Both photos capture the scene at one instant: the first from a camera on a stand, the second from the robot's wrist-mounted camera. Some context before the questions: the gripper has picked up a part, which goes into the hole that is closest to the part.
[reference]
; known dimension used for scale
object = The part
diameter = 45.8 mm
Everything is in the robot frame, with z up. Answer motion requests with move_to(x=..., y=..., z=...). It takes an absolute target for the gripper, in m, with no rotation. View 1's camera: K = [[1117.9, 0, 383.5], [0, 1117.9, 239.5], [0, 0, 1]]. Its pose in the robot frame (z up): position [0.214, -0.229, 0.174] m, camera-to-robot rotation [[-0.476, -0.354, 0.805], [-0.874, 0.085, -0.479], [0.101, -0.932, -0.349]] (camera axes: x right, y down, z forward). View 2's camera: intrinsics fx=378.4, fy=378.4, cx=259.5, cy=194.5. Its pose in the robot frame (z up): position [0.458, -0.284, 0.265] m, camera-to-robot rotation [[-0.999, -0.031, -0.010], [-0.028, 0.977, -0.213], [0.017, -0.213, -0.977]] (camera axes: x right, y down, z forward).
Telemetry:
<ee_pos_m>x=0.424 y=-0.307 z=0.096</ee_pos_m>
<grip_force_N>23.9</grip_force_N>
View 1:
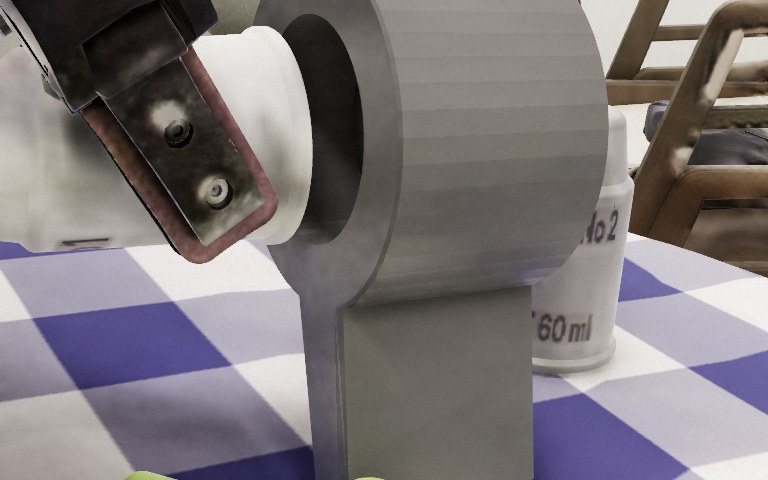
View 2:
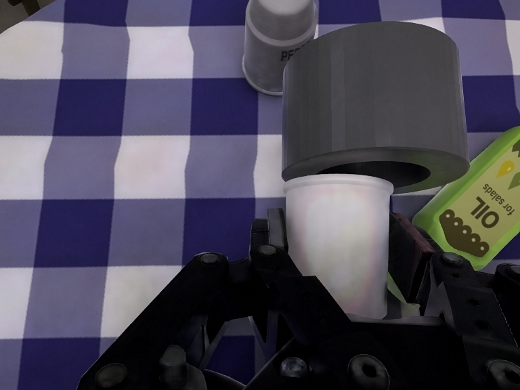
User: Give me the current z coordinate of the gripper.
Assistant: 0.096
